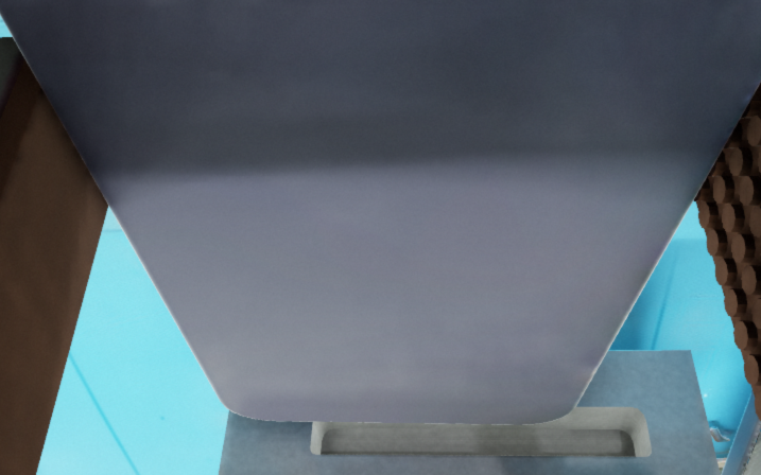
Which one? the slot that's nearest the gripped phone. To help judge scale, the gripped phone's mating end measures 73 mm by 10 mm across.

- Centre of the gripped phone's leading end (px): (397, 403)
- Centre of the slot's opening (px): (477, 430)
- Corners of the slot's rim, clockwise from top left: (314, 406), (643, 406), (653, 456), (309, 454)
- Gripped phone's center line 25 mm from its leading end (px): (397, 355)
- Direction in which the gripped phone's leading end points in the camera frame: [0.02, 0.55, 0.84]
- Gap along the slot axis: 6.6 mm
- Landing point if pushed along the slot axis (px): (399, 415)

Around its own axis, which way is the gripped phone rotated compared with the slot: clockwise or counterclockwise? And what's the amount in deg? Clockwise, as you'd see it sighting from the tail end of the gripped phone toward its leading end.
0 degrees

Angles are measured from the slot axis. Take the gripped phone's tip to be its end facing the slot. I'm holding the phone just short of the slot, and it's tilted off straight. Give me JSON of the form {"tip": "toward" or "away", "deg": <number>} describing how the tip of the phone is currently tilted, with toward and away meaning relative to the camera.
{"tip": "away", "deg": 2}

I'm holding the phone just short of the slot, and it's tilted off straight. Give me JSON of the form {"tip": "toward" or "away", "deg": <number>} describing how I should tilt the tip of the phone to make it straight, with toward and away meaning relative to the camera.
{"tip": "toward", "deg": 2}

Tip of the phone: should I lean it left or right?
Right.

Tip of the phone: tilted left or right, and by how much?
Left by 3°

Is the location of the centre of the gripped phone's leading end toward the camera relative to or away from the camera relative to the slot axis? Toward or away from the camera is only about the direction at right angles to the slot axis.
Away

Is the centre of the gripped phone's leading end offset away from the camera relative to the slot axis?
Yes
